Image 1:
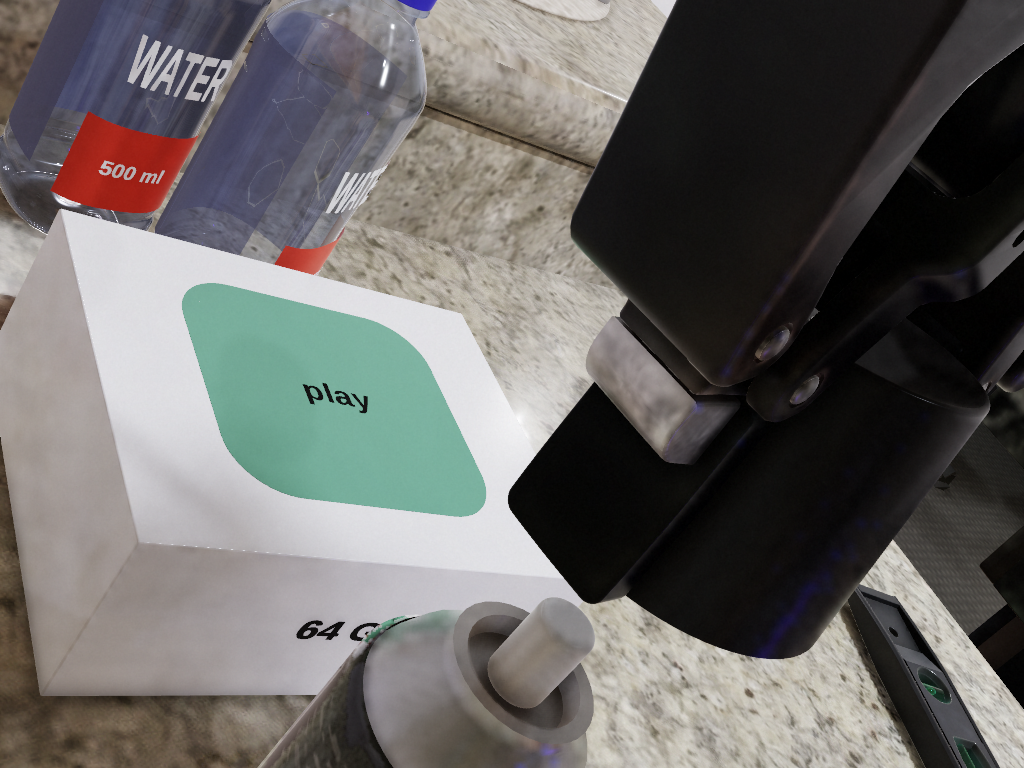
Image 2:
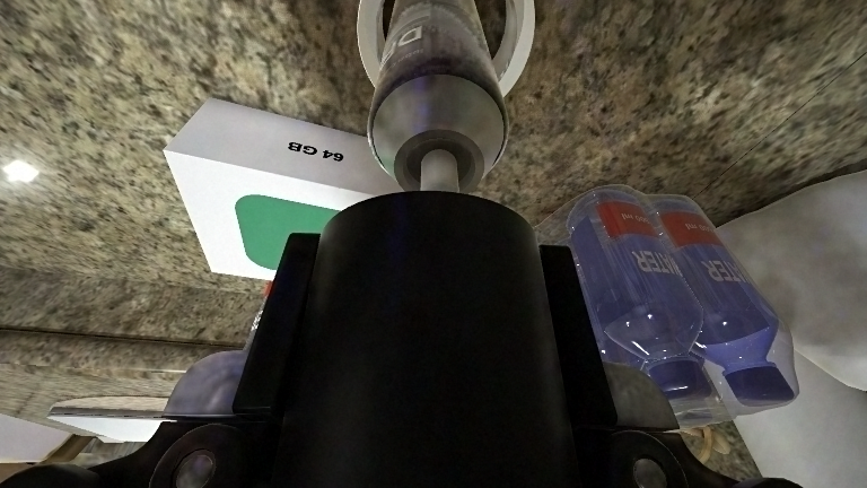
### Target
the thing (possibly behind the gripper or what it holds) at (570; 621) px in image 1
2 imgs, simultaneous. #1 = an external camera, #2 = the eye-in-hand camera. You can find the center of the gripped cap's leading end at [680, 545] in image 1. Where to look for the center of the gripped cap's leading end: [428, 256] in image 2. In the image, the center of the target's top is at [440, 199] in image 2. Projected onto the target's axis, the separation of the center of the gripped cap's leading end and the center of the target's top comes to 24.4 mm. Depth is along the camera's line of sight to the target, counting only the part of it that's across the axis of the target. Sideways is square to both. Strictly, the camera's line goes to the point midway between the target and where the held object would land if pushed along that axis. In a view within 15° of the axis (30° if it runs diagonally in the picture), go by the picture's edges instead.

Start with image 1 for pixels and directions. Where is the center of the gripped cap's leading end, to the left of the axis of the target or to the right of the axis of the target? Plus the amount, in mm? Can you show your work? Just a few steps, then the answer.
Leading end at [680, 545], target at [570, 621]
Gap along the axis ≈ 24.4 mm
Pushed straight on, it lands at [594, 635]
Its miss has a component of 26.9 px to the right
Scale that way ≈ 5.9 px/mm
Offset = 26.9 / 5.9 = 4.6 mm
Final answer: 4.6 mm right

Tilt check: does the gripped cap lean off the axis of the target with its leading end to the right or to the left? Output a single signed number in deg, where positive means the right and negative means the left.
9

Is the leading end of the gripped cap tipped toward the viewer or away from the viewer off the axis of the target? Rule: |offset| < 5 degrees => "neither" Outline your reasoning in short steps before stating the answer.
Leading end at [680, 545]
10 mm back along its center line: [712, 498]
If it were straight, that would be at [719, 505]
The difference has a component of 1.3 px away from the viewer
At about 2.66 px/mm, that's 1.3 / 2.66 = 0.5 mm
Its back end leans asin(0.5 / 10) = 3° that way, so its leading end points toward the viewer
Final answer: neither
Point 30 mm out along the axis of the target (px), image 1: [677, 508]
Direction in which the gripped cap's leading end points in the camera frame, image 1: [-0.45, 0.81, 0.38]
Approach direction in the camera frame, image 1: [-0.55, 0.70, 0.46]
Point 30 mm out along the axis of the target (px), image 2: [442, 283]
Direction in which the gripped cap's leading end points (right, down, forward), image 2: [0.00, -0.87, 0.49]
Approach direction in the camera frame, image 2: [-0.01, -0.78, 0.63]
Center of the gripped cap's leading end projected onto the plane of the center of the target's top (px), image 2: [429, 189]

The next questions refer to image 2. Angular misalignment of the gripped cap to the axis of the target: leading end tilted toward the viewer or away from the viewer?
Toward
